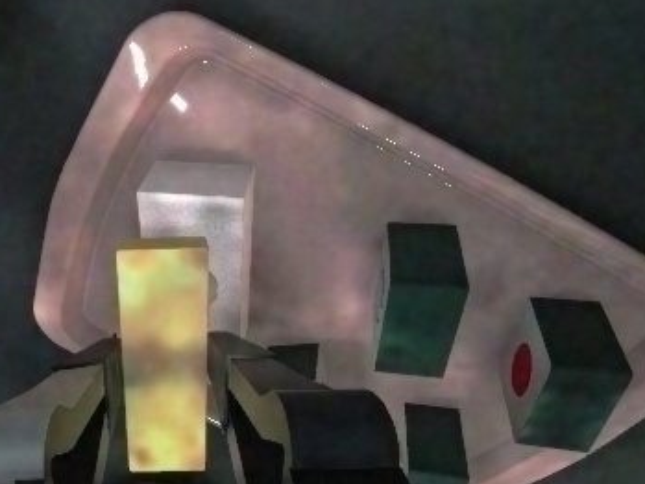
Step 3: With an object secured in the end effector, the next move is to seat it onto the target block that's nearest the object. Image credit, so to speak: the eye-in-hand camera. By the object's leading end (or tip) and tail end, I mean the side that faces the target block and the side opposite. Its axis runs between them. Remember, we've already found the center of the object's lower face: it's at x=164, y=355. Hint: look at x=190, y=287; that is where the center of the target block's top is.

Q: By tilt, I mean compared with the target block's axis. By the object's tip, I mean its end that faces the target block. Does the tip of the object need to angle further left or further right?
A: Further right
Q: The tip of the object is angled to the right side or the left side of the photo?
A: It is angled to the left side.
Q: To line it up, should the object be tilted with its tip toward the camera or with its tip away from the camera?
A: Tilt it 17° with its tip toward the camera.
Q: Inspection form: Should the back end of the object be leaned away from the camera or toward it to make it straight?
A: The back end should be leaned 17° away from the camera.
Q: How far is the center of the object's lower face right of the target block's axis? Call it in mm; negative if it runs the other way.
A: -0.2
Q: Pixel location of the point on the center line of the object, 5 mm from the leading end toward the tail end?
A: x=164, y=363
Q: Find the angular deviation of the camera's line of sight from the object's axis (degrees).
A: 30°
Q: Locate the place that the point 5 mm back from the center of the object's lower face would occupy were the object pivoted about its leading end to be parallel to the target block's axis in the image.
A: x=160, y=366
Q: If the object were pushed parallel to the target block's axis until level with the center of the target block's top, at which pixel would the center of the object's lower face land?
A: x=190, y=287
